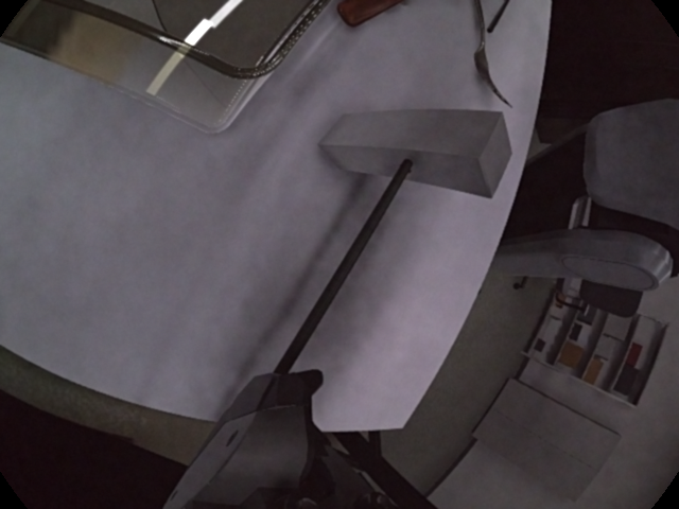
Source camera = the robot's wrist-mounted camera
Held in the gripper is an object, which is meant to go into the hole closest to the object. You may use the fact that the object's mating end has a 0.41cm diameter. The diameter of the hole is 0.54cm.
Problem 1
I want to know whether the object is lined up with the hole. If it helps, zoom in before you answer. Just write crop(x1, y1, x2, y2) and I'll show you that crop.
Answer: crop(350, 110, 460, 220)
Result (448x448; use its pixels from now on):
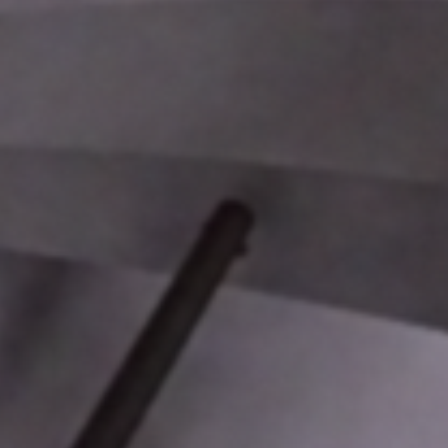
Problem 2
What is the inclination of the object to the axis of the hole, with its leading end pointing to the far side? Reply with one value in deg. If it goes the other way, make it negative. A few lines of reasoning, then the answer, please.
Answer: If it were straight, the object would be seen about 60° from end-on
It's seen about 60° from end-on
Its back end leans 60 - 60 = 0°
Answer: 0
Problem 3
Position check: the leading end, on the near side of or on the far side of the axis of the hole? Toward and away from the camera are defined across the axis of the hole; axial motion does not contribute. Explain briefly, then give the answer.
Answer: Leading end at [240, 206], hole at [224, 238]
Gap along the axis ≈ 0.3 mm
Pushed straight in, it lands at [242, 203]
Its miss has a component of 38.6 px to the near side
Scale that way ≈ 5.03 px/mm
Offset = 38.6 / 5.03 = 7.7 mm
Answer: near side
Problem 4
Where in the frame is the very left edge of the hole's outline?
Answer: [202, 223]
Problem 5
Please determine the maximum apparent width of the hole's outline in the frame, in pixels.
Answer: 54 px
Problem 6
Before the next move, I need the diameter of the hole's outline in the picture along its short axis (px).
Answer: 25 px
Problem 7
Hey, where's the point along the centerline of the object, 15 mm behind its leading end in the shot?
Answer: [166, 332]
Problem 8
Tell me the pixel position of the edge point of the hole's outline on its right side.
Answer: [247, 254]
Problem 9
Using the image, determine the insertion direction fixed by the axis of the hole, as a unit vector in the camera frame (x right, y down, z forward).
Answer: [0.57, -0.82, 0.11]
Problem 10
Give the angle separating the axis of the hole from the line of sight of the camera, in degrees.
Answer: 61 deg
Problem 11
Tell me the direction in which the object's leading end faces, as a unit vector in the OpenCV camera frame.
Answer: [0.52, -0.85, 0.11]
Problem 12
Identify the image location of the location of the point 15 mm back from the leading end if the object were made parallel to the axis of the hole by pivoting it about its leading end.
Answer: [158, 327]
